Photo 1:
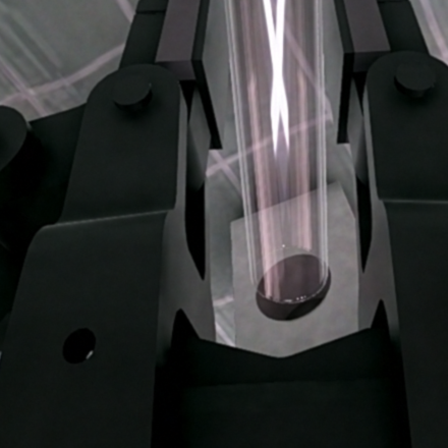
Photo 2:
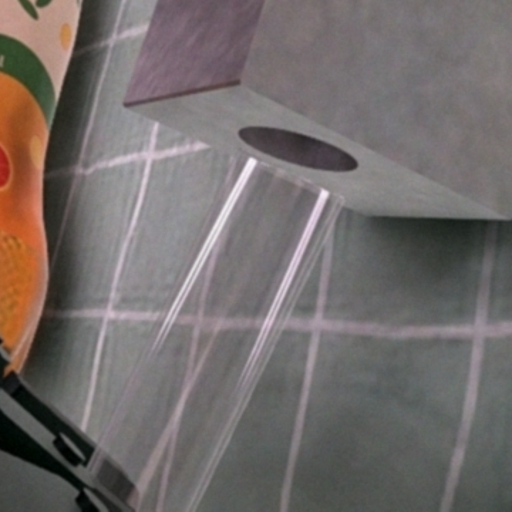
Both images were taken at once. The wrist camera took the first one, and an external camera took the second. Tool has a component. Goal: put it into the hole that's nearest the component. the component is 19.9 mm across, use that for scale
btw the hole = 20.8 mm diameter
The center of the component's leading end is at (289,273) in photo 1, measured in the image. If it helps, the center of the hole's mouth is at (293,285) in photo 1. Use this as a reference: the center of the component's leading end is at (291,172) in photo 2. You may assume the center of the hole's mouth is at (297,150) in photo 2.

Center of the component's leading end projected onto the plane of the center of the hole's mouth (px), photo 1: (294,283)
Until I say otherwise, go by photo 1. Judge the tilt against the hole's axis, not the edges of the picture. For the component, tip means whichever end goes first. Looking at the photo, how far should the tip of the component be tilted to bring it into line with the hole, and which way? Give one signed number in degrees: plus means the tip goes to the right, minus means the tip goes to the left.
16.6°
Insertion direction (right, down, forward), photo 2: [0.29, -0.94, 0.20]
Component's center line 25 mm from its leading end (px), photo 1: (284,192)
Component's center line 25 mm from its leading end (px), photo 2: (228,305)
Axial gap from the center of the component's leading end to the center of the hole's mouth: 4 mm
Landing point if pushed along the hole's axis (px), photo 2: (298,151)
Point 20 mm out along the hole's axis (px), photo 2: (264,263)
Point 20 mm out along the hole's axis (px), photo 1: (266,228)
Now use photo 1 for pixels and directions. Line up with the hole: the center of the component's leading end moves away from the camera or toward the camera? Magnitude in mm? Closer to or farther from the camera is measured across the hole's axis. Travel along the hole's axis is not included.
0 mm
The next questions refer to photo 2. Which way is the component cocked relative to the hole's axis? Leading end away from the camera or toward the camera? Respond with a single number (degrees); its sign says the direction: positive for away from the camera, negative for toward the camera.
-14.2
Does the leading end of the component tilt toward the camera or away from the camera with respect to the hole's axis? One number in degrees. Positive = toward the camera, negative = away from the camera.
14.2
